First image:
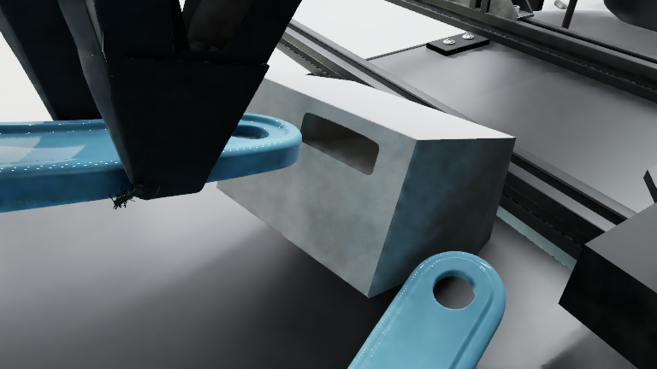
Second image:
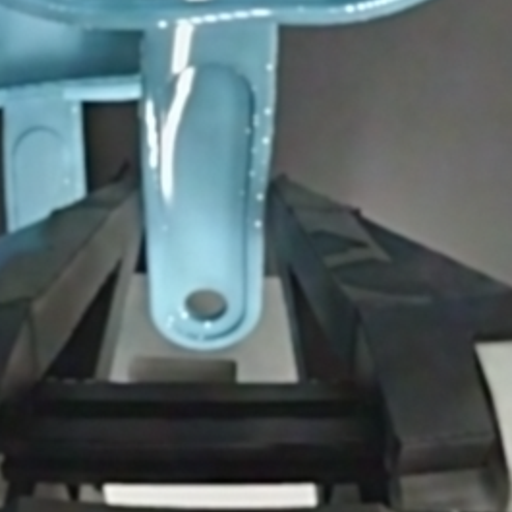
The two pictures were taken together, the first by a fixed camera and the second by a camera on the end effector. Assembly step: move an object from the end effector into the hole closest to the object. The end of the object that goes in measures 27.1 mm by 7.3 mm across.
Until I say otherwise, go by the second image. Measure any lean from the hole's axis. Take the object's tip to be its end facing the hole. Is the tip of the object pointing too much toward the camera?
Yes
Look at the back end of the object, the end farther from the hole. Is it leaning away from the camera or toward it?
Away
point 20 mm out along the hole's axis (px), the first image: (282, 142)
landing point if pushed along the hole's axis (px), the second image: (203, 373)
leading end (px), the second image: (203, 341)
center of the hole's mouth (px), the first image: (336, 141)
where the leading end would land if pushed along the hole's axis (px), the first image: (323, 133)
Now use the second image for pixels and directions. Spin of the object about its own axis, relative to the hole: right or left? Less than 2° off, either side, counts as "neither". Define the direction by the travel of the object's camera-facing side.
neither
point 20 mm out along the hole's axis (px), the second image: (181, 322)
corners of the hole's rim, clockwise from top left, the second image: (129, 355), (237, 358), (237, 387), (126, 383)
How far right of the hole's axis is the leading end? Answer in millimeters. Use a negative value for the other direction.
+5.5
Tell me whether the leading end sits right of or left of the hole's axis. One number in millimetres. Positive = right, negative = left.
+5.5
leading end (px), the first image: (288, 133)
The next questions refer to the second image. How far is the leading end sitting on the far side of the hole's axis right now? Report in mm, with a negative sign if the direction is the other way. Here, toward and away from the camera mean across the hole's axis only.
-0.6
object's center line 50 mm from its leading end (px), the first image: (85, 153)
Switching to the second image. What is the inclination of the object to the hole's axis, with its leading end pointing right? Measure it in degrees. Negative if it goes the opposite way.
-1
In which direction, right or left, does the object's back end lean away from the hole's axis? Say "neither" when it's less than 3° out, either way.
neither
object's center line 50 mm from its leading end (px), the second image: (208, 174)
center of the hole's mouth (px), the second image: (182, 371)
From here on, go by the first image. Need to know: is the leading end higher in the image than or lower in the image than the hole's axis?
higher
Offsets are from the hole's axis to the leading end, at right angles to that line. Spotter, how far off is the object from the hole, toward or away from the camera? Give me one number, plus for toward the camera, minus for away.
-5.1 mm
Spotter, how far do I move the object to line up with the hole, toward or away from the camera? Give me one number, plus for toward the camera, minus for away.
+5.1 mm
